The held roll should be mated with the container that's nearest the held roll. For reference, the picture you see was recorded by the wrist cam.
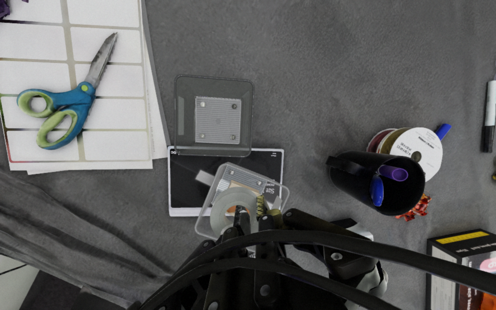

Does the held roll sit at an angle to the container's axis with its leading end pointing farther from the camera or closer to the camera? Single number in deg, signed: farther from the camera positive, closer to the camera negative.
2

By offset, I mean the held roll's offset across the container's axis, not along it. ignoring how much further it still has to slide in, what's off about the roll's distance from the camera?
it's too close

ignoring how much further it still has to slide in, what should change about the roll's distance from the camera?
make it farther

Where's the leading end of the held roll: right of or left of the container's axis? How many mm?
Left, 6.9 mm

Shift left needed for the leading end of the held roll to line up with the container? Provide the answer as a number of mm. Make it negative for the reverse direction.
-6.9

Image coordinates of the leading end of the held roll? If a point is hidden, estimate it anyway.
x=236, y=210

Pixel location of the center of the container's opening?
x=242, y=210

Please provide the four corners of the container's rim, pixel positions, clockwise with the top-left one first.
x=222, y=163, x=290, y=189, x=261, y=253, x=194, y=231

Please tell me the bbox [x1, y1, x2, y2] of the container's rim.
[194, 163, 290, 253]

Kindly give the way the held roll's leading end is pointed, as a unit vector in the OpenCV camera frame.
[-0.09, -0.10, 0.99]

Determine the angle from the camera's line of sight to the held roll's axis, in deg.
23°

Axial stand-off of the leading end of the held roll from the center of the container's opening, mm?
Hard to tell at this size: probably 24 to 49 mm. A closer look would settle it.

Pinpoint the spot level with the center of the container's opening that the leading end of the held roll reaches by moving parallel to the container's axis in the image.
x=236, y=199
